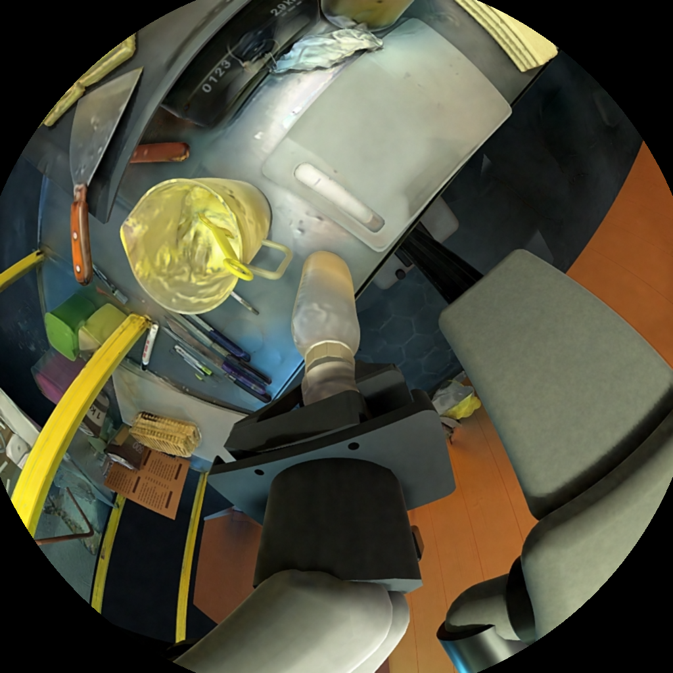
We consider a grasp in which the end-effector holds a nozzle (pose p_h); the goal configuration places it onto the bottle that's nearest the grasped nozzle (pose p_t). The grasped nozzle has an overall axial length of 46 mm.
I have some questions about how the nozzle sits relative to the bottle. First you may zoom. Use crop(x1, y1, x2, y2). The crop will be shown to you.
crop(270, 330, 370, 430)
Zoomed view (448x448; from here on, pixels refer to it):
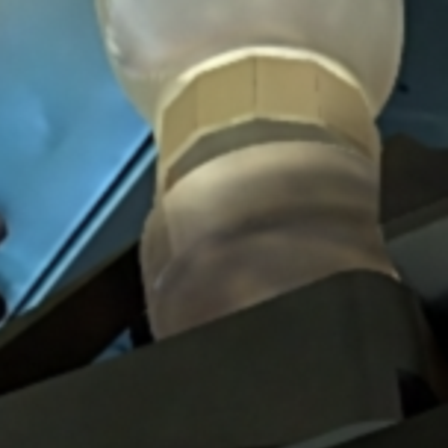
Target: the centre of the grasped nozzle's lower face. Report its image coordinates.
(273, 235)
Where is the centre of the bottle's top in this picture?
(270, 200)
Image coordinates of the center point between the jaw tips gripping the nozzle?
(280, 219)
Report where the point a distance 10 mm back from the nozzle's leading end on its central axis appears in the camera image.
(281, 282)
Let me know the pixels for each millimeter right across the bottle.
6.0
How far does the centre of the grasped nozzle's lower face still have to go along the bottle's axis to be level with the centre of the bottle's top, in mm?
8.0 mm
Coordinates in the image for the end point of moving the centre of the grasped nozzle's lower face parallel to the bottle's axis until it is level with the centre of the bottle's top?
(272, 200)
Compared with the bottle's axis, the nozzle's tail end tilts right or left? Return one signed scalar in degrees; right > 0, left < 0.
5
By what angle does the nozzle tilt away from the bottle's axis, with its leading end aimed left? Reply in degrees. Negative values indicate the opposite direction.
5
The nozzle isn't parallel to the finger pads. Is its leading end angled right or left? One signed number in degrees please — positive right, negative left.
1
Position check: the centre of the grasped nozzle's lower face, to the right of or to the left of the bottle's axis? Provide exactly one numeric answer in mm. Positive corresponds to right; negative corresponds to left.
0.3
